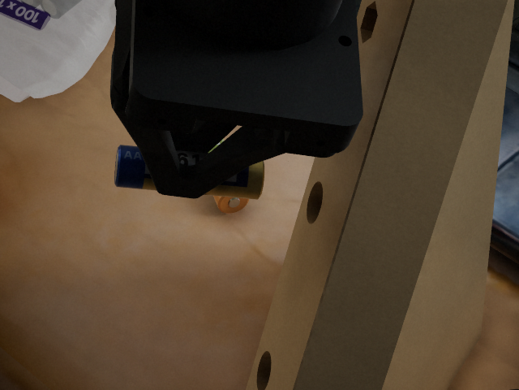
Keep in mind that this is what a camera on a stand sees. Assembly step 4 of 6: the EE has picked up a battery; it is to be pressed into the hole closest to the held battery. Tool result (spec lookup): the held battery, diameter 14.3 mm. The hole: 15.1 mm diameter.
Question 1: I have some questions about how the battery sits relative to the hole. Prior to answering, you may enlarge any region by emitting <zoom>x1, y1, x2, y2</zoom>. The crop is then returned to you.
<zoom>70, 40, 360, 330</zoom>
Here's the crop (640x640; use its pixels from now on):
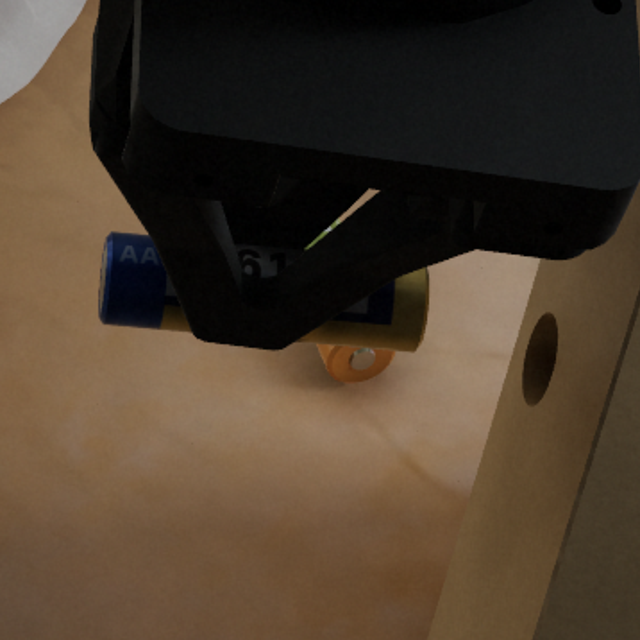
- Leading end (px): (425, 307)
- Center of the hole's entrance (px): (539, 359)
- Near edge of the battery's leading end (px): (432, 309)
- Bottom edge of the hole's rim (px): (530, 406)
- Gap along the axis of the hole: 19.9 mm
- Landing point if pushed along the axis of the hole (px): (543, 331)
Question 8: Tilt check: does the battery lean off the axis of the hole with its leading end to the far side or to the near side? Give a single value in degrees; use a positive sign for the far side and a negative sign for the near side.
-7.5
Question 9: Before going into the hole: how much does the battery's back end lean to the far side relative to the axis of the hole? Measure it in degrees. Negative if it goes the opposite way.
7.5
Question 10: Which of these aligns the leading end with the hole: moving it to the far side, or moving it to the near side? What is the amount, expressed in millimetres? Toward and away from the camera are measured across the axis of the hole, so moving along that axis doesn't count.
1.0 mm to the near side
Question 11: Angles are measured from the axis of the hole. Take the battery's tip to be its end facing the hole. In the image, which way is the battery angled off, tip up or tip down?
Tip up
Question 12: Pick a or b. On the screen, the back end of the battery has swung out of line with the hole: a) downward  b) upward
a
